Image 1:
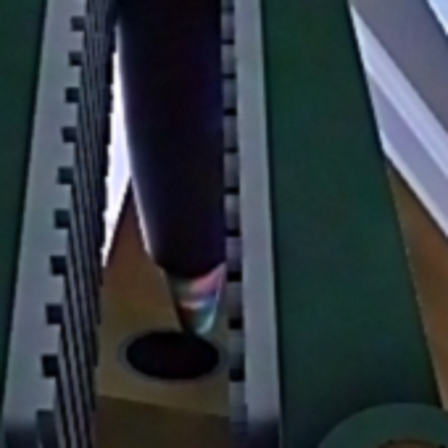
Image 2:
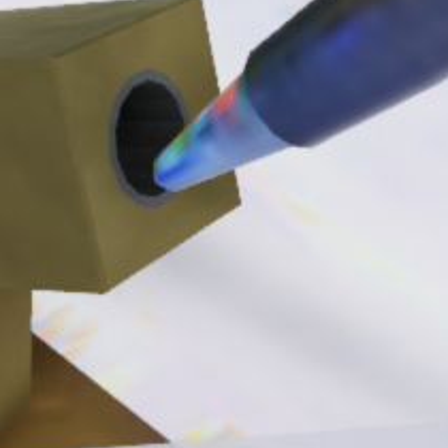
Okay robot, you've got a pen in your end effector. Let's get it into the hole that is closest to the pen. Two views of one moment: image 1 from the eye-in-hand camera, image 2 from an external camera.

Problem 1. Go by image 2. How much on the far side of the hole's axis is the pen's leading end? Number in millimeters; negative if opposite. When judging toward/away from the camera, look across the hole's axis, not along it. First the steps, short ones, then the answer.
Image 2: leading end at (157, 180), hole at (151, 138)
Image 1: leading end at (197, 333), hole at (172, 355)
Let g be the gap along the axis, d the offset away from image 2's camera, and s the offset downward in image 2
s ≈ 4.1 mm
In image 2 it looks 0.5 mm out along the axis: 0.8 g + 0.6 d - 0.01 s = 0.5
In image 1 it looks 2.9 mm across the axis (right is positive): -0.86 d + 0.51 s = 2.9
Solving: g = 1.4 mm, d = -0.9 mm
Answer: -0.9
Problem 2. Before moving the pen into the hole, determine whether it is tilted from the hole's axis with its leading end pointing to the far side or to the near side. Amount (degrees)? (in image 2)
far side, 10°
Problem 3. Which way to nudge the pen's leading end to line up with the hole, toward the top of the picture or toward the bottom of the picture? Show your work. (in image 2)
Leading end at (157, 180), hole at (151, 138)
Gap along the axis ≈ 1.4 mm
Pushed straight in, it lands at (146, 180)
Its miss has a component of 41.7 px toward the bottom of the picture
Scale that way ≈ 10.19 px/mm
Offset = 41.7 / 10.19 = 4.1 mm
Answer: up
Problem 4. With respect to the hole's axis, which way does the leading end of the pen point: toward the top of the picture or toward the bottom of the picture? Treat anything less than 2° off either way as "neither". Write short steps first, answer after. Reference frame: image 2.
Leading end at (157, 180)
30 mm back along its center line: (381, 33)
If it were straight, that would be at (440, 181)
The difference has a component of 148.1 px toward the top of the picture
At about 11.83 px/mm, that's 148.1 / 11.83 = 12.5 mm
Its tail end leans asin(12.5 / 30) = 25° that way, so its leading end points toward the bottom of the picture
Answer: down
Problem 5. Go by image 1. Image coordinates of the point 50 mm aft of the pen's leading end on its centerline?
(175, 47)
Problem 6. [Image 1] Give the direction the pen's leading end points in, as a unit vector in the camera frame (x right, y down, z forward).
[0.06, 0.72, 0.69]
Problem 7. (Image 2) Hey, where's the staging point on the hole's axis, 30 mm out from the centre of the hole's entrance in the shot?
(430, 134)
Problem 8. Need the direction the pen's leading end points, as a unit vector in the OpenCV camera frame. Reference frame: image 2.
[-0.61, 0.42, 0.67]
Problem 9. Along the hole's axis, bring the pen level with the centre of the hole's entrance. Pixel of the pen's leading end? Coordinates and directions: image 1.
(196, 343)
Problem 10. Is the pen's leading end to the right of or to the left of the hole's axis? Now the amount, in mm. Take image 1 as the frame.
right, 2.9 mm
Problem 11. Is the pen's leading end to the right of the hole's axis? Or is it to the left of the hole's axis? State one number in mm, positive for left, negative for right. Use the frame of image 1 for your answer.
-2.9
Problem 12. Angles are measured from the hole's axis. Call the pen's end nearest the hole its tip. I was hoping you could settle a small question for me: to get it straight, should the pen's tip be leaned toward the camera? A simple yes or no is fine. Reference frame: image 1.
Yes
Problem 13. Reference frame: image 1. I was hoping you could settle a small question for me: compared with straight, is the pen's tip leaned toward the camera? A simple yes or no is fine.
No
